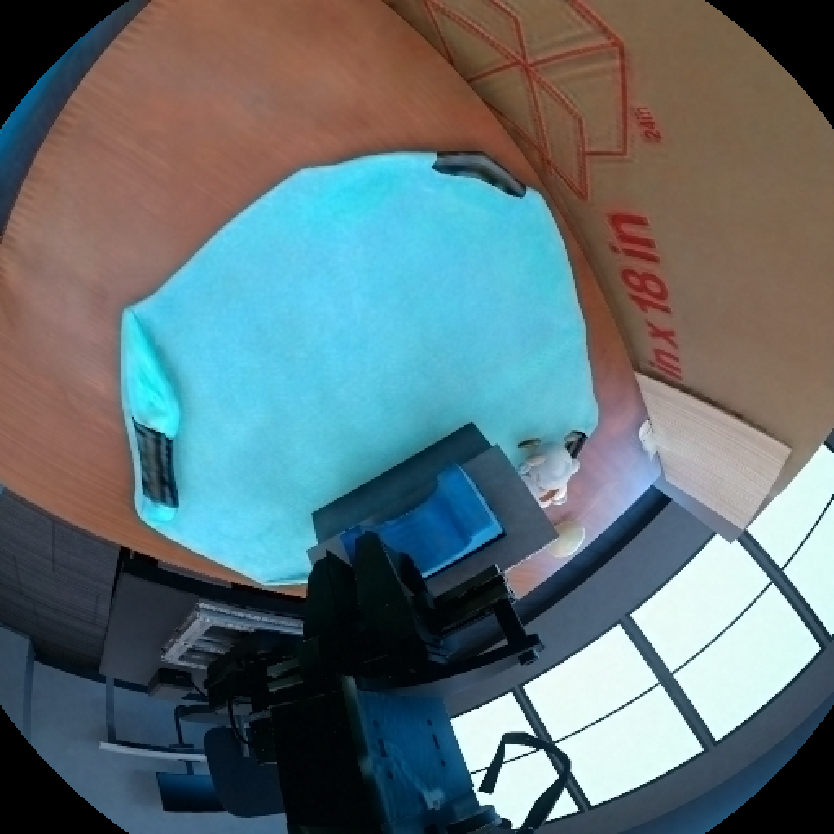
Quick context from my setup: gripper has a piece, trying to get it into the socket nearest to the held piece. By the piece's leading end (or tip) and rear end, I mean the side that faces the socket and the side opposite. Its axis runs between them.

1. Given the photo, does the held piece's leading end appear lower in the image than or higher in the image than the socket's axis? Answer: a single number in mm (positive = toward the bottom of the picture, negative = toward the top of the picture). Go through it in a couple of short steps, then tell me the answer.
Leading end at x=433, y=538, socket at x=435, y=539
Gap along the axis ≈ 4.2 mm
Pushed straight in, it lands at x=435, y=539
Its miss has a component of 0.1 px toward the bottom of the picture
Scale that way ≈ 2.03 px/mm
Offset = 0.1 / 2.03 = 0.0 mm
So: 0.0
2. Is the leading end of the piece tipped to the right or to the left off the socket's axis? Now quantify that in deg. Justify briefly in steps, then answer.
Leading end at x=433, y=538
20 mm back along its center line: x=418, y=533
If it were straight, that would be at x=423, y=532
The difference has a component of 5.0 px to the left
At about 2.36 px/mm, that's 5.0 / 2.36 = 2.1 mm
Its rear end leans asin(2.1 / 20) = 6° that way, so its leading end points to the right
So: 6 deg right
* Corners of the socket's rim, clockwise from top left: x=367, y=541, x=474, y=481, x=507, y=534, x=393, y=596
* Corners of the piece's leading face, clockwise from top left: x=370, y=542, x=471, y=480, x=503, y=531, x=394, y=593
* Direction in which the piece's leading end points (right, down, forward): [0.34, 0.42, 0.84]
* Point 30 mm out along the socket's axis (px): x=420, y=529
